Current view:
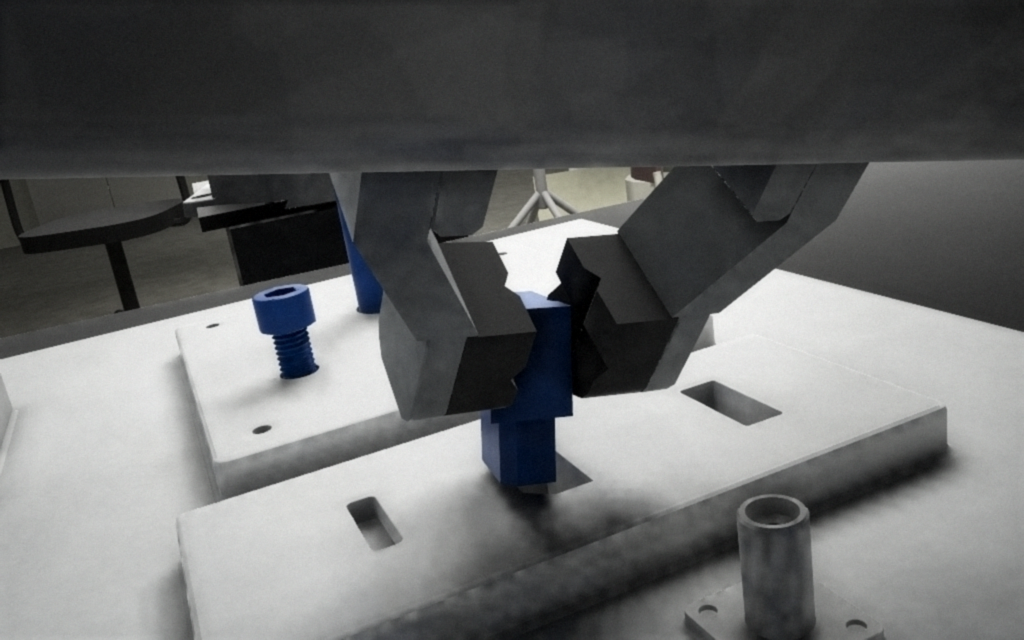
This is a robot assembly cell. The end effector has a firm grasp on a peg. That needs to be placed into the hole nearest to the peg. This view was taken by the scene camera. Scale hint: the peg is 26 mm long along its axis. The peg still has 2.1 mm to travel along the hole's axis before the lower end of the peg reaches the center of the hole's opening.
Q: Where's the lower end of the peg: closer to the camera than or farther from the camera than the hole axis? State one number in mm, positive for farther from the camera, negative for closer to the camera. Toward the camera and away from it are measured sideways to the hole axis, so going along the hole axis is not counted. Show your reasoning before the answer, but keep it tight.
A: Leading end at (516,468), hole at (537,467)
Gap along the axis ≈ 2.1 mm
Pushed straight in, it lands at (518,480)
Its miss has a component of 9.3 px closer to the camera
Scale that way ≈ 2.93 px/mm
Offset = 9.3 / 2.93 = 3.2 mm
So: -3.2
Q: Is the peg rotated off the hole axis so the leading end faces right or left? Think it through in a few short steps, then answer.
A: Leading end at (516,468)
10 mm back along its center line: (514,405)
If it were straight, that would be at (506,409)
The difference has a component of 8.3 px right
At about 6.54 px/mm, that's 8.3 / 6.54 = 1.3 mm
Its top leans asin(1.3 / 10) = 7° that way, so its leading end points left
So: left
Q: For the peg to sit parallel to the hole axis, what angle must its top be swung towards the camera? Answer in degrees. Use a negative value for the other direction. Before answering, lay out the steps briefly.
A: Leading end at (516,468)
10 mm back along its center line: (514,405)
If it were straight, that would be at (506,409)
The difference has a component of 3.9 px farther from the camera
At about 2.55 px/mm, that's 3.9 / 2.55 = 1.5 mm
Its top leans asin(1.5 / 10) = 9° that way, so its leading end points closer to the camera
So: 9
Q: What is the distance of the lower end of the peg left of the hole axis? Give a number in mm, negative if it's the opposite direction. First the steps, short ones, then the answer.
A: Leading end at (516,468), hole at (537,467)
Gap along the axis ≈ 2.1 mm
Pushed straight in, it lands at (518,480)
Its miss has a component of 20.9 px left
Scale that way ≈ 6.34 px/mm
Offset = 20.9 / 6.34 = 3.3 mm
So: 3.3
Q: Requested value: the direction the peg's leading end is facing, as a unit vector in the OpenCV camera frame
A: [0.03, 0.99, 0.14]
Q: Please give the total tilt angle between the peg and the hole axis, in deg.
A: 12°
